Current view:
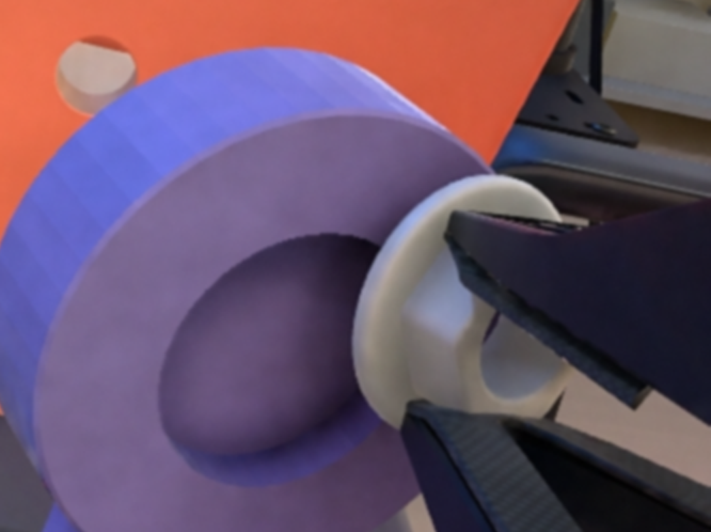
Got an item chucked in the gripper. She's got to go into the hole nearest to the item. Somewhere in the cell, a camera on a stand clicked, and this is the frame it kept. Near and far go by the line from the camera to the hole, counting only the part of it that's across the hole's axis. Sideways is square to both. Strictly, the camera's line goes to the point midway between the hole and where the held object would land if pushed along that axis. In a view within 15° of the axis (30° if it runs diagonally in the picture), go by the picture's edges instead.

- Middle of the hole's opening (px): [293, 365]
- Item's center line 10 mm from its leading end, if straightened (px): [501, 345]
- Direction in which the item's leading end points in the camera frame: [-0.52, -0.35, 0.78]
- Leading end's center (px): [456, 304]
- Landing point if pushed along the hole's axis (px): [427, 278]

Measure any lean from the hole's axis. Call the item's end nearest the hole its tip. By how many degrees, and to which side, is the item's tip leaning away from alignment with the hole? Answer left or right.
12 degrees, left

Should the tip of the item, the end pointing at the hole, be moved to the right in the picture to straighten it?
Yes
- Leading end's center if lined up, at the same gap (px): [318, 394]
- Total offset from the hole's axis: 20.0 mm
